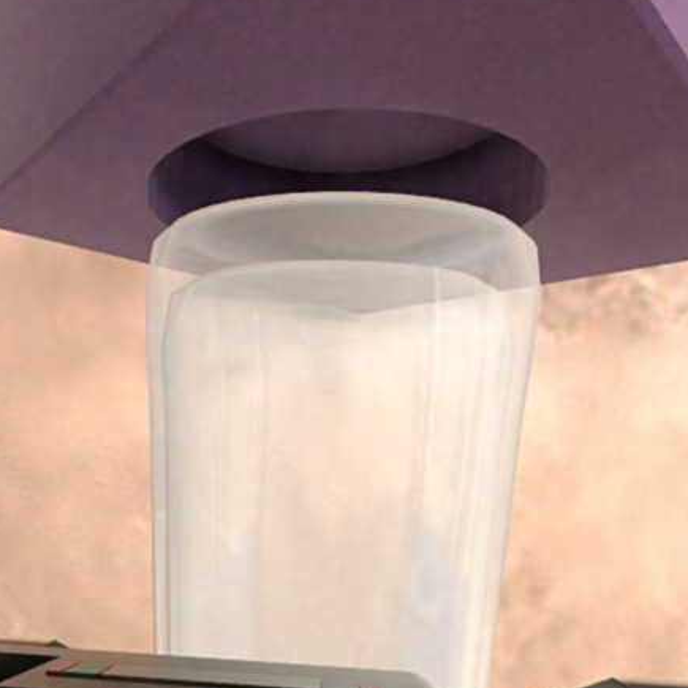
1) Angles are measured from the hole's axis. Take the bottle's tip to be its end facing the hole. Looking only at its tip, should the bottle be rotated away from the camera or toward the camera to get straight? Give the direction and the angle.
Away from the camera, 4.7°
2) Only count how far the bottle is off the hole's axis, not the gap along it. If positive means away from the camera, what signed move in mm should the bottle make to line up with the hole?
+3.5 mm
